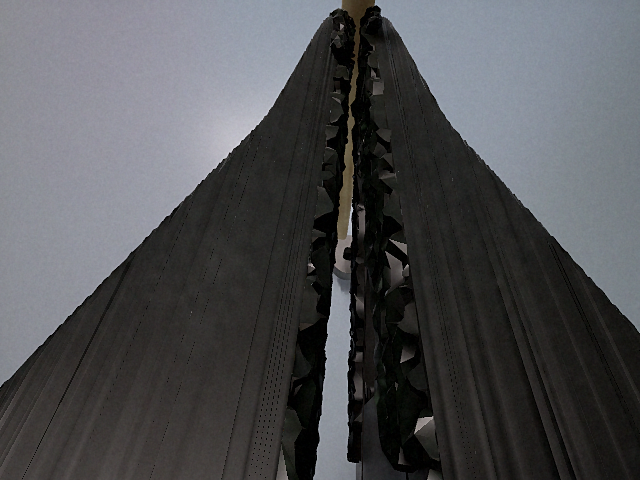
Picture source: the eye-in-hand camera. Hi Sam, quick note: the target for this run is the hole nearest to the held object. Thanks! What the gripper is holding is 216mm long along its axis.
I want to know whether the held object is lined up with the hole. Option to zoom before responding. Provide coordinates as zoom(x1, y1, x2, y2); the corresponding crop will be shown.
zoom(290, 190, 390, 290)
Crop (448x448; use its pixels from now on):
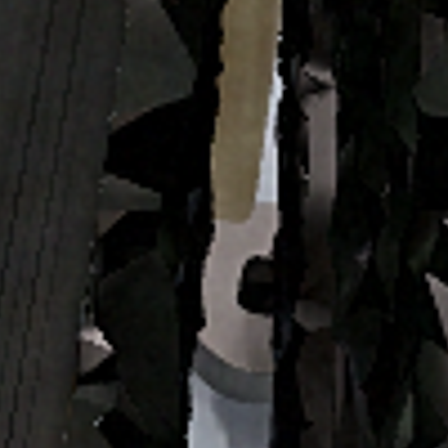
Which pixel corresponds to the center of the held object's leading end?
(226, 193)
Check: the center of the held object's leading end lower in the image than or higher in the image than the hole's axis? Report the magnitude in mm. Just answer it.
4.6 mm higher
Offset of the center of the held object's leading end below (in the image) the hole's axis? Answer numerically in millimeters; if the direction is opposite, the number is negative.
-4.6
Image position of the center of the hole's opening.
(268, 287)
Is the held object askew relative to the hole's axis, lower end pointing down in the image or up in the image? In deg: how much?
0 degrees
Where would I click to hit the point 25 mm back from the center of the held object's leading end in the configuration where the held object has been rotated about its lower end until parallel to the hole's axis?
(233, 143)
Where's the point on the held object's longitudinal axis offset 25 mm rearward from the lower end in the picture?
(230, 144)
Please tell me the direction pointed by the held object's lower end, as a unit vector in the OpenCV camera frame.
[0.03, 0.19, 0.98]
